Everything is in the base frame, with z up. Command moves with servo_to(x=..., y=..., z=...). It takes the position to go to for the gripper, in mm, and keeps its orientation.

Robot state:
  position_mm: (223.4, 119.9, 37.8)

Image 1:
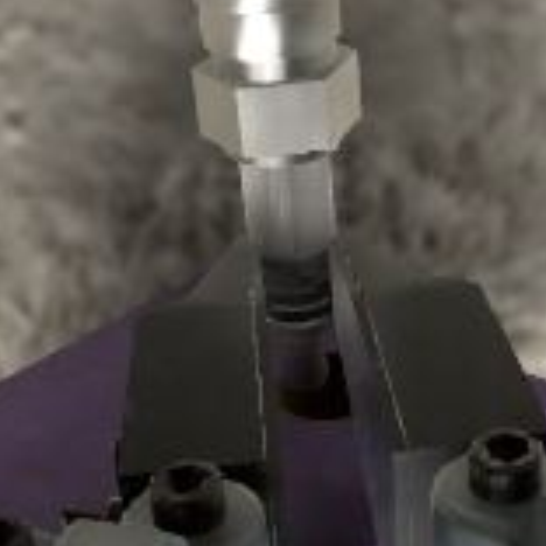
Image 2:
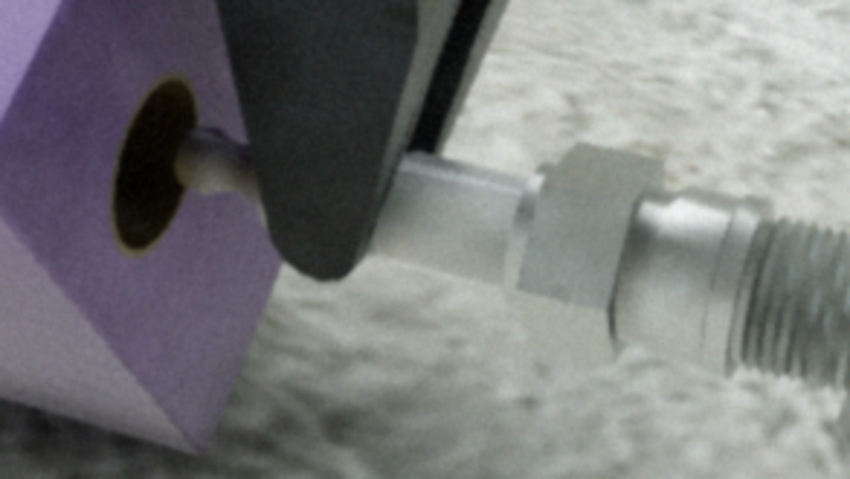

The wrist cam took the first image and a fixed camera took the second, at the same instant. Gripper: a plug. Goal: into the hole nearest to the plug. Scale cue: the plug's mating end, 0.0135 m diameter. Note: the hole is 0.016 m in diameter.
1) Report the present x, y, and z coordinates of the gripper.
(223.4, 119.9, 37.8)
